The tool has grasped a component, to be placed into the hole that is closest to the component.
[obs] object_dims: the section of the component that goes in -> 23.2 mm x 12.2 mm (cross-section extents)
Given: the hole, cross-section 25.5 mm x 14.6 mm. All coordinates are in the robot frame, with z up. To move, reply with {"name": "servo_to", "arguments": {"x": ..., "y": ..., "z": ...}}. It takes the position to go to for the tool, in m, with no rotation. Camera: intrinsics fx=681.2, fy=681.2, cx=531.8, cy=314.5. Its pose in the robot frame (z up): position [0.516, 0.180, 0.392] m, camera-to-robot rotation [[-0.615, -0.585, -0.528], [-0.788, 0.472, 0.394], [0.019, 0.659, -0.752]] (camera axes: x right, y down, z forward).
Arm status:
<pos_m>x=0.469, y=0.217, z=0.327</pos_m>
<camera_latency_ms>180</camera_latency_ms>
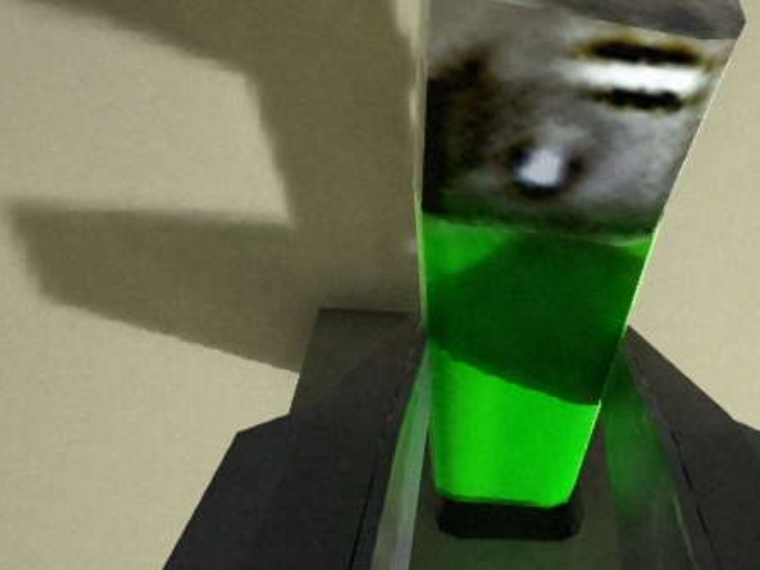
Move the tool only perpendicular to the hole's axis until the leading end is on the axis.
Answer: {"name": "servo_to", "arguments": {"x": 0.468, "y": 0.216, "z": 0.328}}
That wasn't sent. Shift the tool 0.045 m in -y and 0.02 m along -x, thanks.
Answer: {"name": "servo_to", "arguments": {"x": 0.449, "y": 0.172, "z": 0.327}}
